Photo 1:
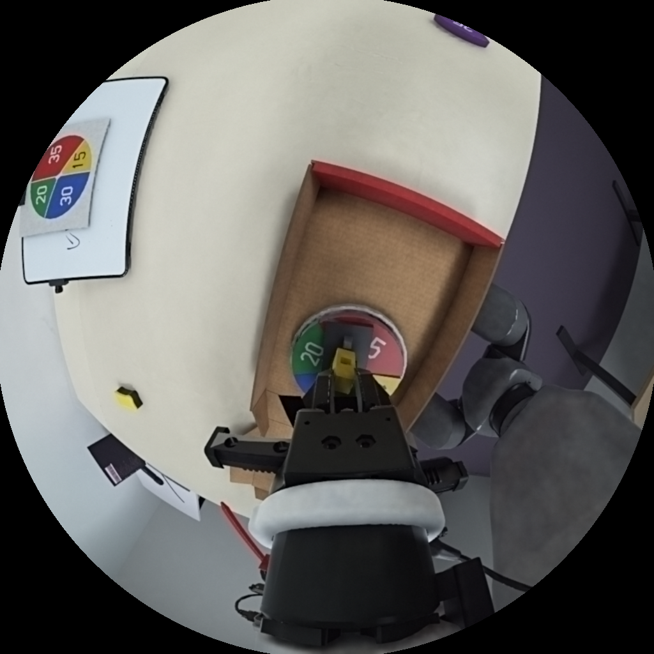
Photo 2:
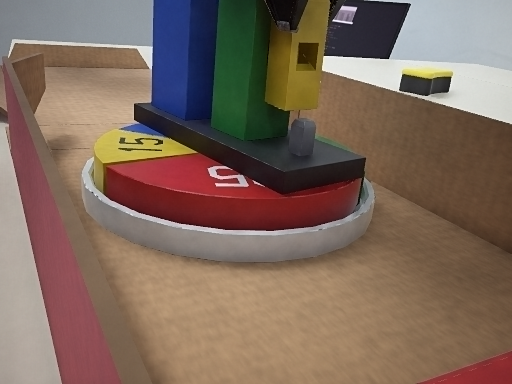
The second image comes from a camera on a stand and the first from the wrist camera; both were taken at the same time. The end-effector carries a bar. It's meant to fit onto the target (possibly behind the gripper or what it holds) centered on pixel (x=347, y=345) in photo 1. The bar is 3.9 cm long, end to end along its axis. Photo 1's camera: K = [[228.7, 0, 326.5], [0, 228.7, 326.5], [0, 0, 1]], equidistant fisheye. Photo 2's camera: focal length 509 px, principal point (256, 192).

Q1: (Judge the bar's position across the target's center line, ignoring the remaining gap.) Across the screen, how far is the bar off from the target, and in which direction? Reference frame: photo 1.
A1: 2 mm to the left

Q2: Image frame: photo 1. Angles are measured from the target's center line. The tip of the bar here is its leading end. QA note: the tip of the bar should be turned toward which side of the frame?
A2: Right

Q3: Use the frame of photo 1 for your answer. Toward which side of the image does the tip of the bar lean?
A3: Left

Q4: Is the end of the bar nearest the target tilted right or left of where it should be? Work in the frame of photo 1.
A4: left

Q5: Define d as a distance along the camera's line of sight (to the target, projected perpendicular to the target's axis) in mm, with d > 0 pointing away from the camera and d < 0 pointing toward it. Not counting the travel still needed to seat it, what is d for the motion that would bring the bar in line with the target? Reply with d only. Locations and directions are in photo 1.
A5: -9

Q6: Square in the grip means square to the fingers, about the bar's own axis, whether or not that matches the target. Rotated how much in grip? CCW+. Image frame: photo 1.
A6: -19°

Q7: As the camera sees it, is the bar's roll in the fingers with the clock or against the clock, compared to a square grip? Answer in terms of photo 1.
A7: with the clock

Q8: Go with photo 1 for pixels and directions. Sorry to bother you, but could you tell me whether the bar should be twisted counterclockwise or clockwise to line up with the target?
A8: Counterclockwise

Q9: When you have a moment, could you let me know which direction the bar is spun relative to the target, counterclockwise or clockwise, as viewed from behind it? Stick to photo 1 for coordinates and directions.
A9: Clockwise

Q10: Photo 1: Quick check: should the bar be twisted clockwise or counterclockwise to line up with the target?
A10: counterclockwise
